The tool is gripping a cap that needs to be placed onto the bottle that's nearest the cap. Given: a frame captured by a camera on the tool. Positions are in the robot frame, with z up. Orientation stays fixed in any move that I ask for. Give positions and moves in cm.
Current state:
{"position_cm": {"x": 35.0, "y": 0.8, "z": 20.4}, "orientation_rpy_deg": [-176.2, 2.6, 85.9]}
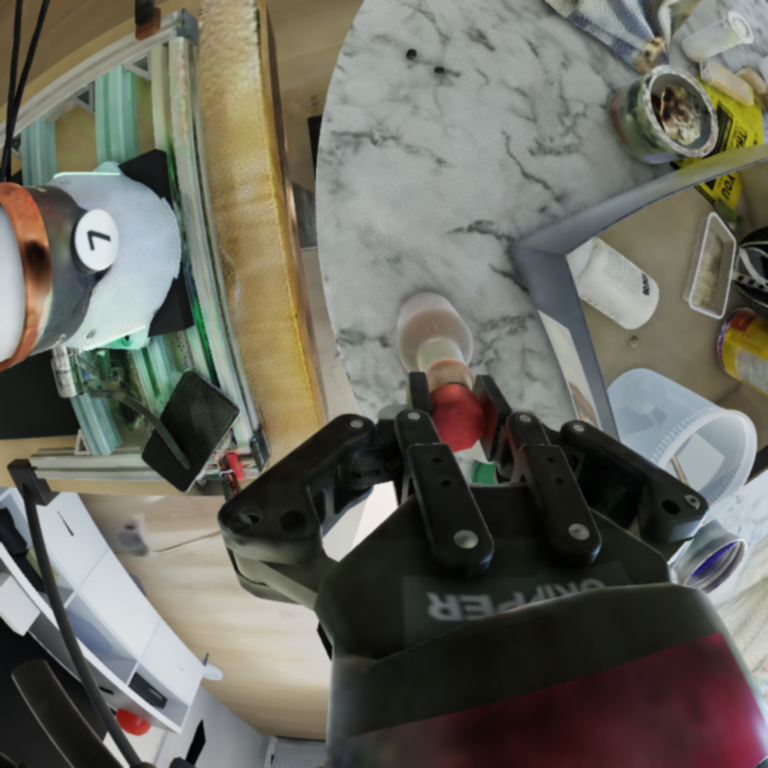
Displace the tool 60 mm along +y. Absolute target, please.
{"x": 35.0, "y": 6.8, "z": 20.4}
